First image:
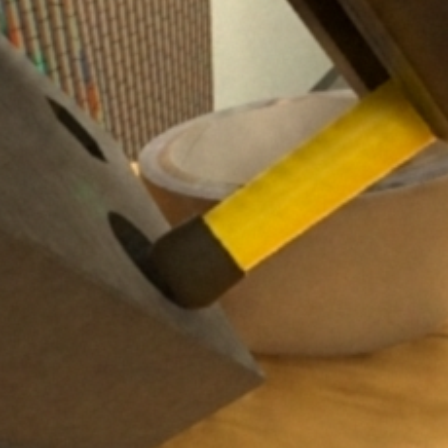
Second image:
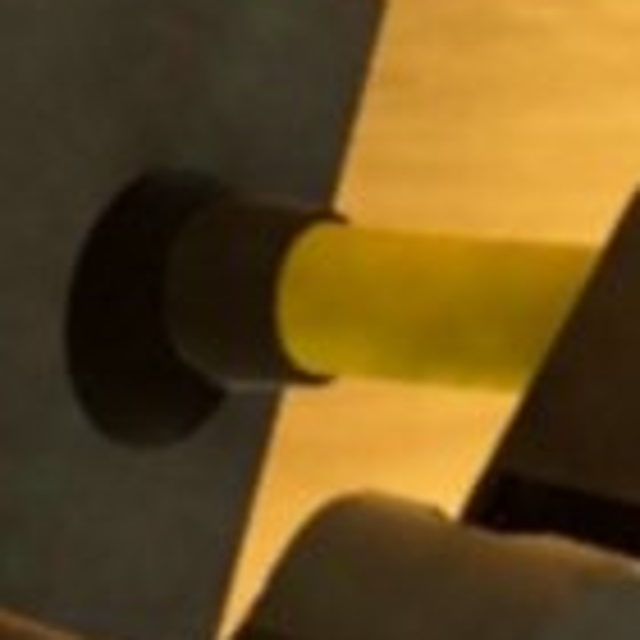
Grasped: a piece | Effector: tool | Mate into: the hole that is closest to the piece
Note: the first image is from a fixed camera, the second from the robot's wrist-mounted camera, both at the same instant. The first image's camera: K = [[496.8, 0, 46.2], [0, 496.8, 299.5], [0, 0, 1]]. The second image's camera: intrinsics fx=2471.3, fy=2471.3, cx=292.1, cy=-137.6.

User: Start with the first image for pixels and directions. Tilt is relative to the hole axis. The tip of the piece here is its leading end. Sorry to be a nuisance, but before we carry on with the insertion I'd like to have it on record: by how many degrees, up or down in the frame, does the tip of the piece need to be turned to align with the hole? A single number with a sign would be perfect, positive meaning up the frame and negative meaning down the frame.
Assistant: -1.9°
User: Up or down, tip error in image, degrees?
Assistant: Up 1.9°
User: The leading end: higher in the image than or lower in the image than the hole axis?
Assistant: Lower
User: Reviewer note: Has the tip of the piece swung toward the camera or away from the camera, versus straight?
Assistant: The tip has swung 4.5° toward the camera.
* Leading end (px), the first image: (171, 281)
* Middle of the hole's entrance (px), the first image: (149, 259)
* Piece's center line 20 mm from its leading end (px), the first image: (295, 192)
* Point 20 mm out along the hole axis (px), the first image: (266, 165)
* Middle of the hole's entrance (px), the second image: (166, 307)
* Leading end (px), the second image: (218, 288)
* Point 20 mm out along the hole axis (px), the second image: (411, 359)
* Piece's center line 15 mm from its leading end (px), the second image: (400, 304)
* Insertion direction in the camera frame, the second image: [-0.77, -0.04, 0.64]
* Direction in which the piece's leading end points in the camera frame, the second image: [-0.78, 0.04, 0.63]
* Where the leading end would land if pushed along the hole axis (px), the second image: (212, 287)
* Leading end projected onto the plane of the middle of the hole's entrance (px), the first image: (168, 283)
